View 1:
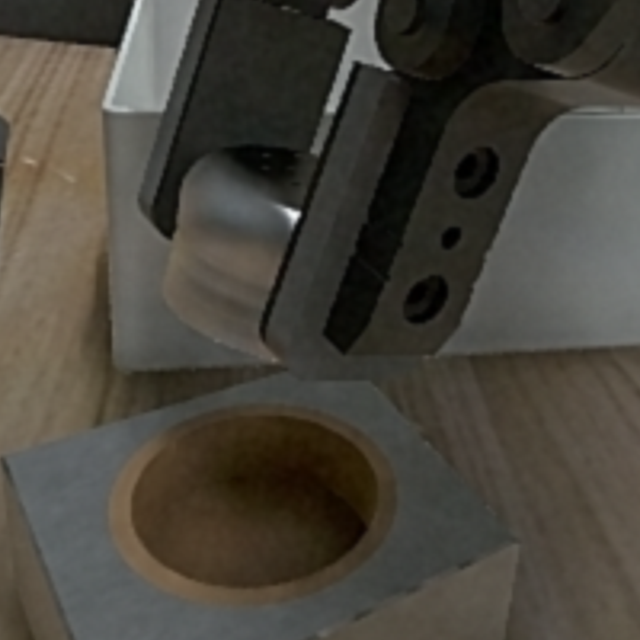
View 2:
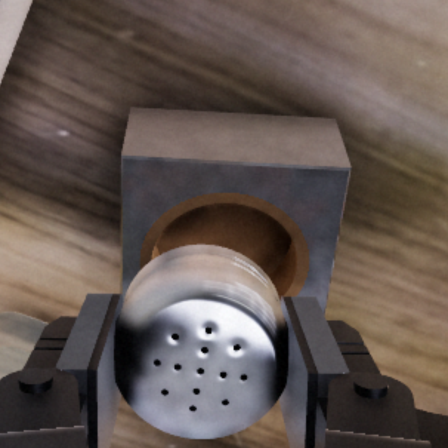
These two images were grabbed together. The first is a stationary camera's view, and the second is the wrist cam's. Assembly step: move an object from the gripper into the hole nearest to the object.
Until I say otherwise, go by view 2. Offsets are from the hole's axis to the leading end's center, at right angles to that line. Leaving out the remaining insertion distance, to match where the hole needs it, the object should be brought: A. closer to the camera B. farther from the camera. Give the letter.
B
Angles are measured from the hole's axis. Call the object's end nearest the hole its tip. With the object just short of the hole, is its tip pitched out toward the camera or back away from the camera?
Back away from the camera
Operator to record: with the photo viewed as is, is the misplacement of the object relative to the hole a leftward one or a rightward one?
Leftward
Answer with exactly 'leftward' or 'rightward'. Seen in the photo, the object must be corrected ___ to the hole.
rightward
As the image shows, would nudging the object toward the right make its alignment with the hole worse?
No
